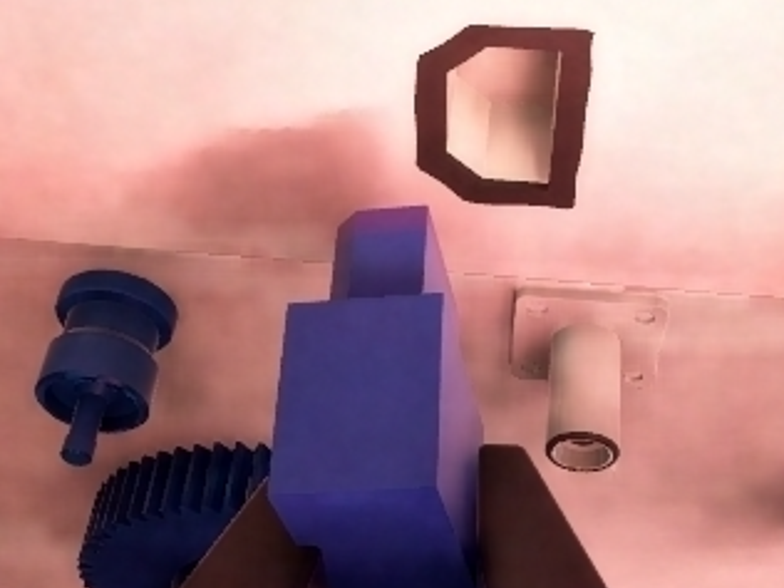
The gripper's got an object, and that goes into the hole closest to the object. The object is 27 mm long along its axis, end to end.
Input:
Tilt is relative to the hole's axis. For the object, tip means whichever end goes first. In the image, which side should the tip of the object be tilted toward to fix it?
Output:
Right
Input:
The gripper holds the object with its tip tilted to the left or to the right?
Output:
The tip is tilted to the left.
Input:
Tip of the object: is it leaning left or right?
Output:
Left.
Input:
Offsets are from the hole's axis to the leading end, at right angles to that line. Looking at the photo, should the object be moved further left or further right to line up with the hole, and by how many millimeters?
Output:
Further right, 7 mm
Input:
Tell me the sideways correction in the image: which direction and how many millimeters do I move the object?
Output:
Right, 7 mm
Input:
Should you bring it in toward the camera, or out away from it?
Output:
In toward the camera
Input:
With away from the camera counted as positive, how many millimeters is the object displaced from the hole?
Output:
3 mm
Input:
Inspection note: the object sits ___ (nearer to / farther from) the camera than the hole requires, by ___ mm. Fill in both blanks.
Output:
Farther from, 3 mm
